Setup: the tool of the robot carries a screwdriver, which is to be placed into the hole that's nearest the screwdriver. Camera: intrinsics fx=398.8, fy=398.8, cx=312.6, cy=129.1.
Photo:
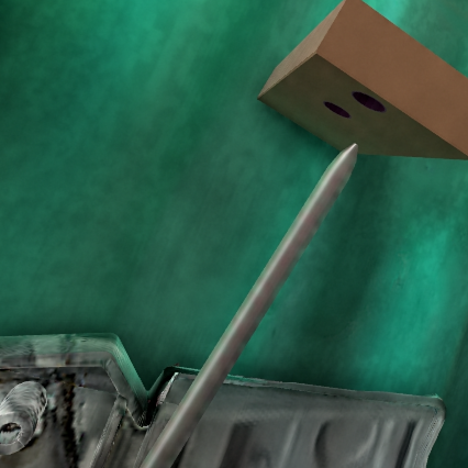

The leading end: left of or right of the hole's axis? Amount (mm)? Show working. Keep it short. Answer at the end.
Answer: Leading end at (356, 144), hole at (368, 102)
Gap along the axis ≈ 10.4 mm
Pushed straight in, it lands at (376, 107)
Its miss has a component of 9.5 px right
Scale that way ≈ 4.18 px/mm
Offset = 9.5 / 4.18 = 2.3 mm
Answer: 2.3 mm right
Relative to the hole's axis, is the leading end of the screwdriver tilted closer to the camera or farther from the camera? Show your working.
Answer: Leading end at (356, 144)
50 mm back along its center line: (239, 330)
If it were straight, that would be at (246, 344)
The difference has a component of 7.2 px farther from the camera
At about 1.61 px/mm, that's 7.2 / 1.61 = 4.5 mm
Its back end leans asin(4.5 / 50) = 5° that way, so its leading end points closer to the camera
Answer: Closer
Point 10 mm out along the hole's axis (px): (348, 137)
